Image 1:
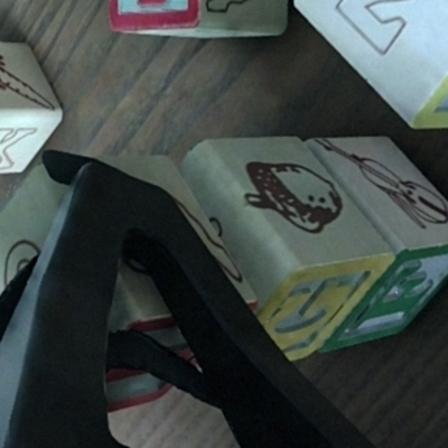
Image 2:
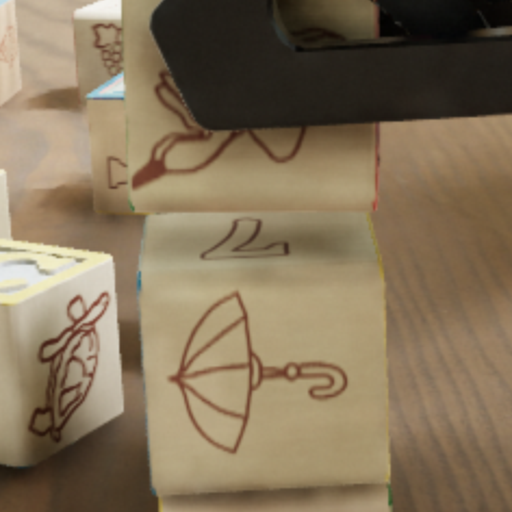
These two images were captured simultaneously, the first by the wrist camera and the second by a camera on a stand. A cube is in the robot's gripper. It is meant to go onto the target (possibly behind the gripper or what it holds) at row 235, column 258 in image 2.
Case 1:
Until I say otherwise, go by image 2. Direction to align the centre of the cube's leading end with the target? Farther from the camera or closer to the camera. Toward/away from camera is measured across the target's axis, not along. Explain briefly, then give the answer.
Image 2: leading end at [261, 191], target at [258, 235]
Image 1: leading end at [167, 277], target at [199, 260]
Let g be the gap along the axis, d the offset away from image 2's camera, and s the offset to the right in image 2
s ≈ 0.7 mm
In image 2 it looks 5.6 mm out along the axis: 0.96 g + 0.29 d = 5.6
In image 1 it looks 5.8 mm out along the axis: 0.7 g - 0.58 d - 0.41 s = 5.8
Solving: g = 6.6 mm, d = -2.5 mm
So: Farther

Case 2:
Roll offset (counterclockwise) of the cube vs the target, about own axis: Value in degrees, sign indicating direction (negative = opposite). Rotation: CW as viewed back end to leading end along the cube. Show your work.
Across its leading end, its midline runs from [144, 191] to [378, 191]
Matched to the target, that would run from [143, 194] to [378, 189]
So it's rolled about 5° clockwise
So: -5

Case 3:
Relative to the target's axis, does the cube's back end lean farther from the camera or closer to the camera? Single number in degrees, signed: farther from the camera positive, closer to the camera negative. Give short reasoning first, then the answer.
If it were straight, the cube would be seen about 75° from end-on
It's seen about 78° from end-on
Its back end leans 78 - 75 = 3° farther from the camera, so its leading end points closer to the camera
So: 3

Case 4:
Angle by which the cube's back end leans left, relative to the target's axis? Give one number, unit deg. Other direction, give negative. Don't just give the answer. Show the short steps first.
Leading end at [261, 191]
10 mm back along its center line: [260, 114]
If it were straight, that would be at [258, 115]
The difference has a component of 2.1 px right
At about 7.94 px/mm, that's 2.1 / 7.94 = 0.3 mm
Its back end leans asin(0.3 / 10) = 2° that way, so its leading end points left
So: -2

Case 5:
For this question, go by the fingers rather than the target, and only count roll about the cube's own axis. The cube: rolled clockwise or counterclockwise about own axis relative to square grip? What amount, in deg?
Counterclockwise, 1 degree

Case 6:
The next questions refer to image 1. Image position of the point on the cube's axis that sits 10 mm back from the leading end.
[126, 282]

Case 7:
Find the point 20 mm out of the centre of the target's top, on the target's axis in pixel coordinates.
[113, 273]

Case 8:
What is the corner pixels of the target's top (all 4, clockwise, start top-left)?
[194, 139], [294, 273], [204, 383], [119, 249]

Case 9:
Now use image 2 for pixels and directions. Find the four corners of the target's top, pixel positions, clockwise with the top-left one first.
[144, 210], [367, 200], [385, 263], [134, 276]

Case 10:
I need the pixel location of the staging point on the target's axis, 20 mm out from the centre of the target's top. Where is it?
[251, 84]

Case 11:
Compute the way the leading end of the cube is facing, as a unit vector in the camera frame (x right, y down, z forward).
[0.00, 0.97, 0.24]

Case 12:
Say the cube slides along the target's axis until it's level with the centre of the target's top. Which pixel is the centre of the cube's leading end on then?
[264, 241]

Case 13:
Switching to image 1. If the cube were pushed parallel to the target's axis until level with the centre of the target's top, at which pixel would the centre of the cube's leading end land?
[194, 272]

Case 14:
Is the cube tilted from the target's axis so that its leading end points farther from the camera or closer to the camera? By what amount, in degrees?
Farther, 4 degrees

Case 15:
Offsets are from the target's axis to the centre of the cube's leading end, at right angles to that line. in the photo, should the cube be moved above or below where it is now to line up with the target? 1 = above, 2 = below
1
